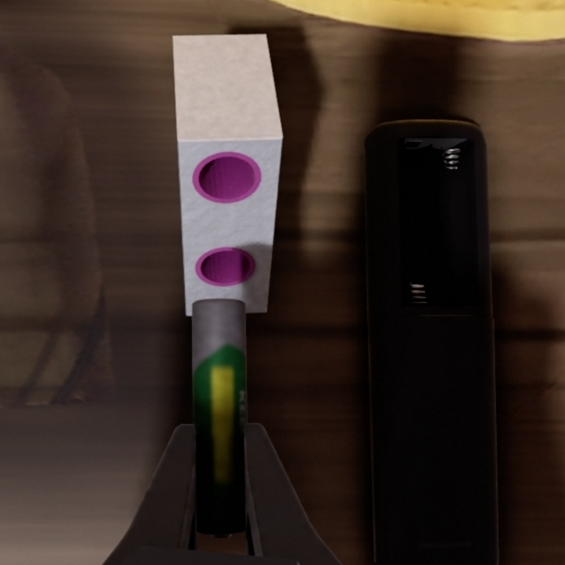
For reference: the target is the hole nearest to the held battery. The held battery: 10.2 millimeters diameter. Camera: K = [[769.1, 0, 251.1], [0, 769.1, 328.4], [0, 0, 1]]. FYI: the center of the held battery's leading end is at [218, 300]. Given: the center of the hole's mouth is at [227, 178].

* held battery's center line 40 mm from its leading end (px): [221, 512]
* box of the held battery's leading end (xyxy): [191, 297, 245, 304]
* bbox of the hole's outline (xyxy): [198, 156, 255, 199]
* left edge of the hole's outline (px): [198, 180]
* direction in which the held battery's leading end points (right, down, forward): [-0.02, -1.00, 0.09]
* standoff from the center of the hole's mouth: 28.0 mm
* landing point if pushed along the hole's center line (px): [210, 197]
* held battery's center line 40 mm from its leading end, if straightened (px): [233, 495]
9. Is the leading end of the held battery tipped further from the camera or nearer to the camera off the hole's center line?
nearer
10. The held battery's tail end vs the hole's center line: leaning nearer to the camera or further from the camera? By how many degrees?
further, 31 degrees
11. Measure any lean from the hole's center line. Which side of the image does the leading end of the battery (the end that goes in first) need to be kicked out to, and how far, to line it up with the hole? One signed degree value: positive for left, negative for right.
4°
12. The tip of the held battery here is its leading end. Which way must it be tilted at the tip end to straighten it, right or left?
left
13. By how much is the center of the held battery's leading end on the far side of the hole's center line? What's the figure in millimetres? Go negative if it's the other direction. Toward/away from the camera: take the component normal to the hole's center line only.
5.0
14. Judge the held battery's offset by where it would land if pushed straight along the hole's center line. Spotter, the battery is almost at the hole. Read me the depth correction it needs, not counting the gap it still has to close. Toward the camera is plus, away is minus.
+5.0 mm
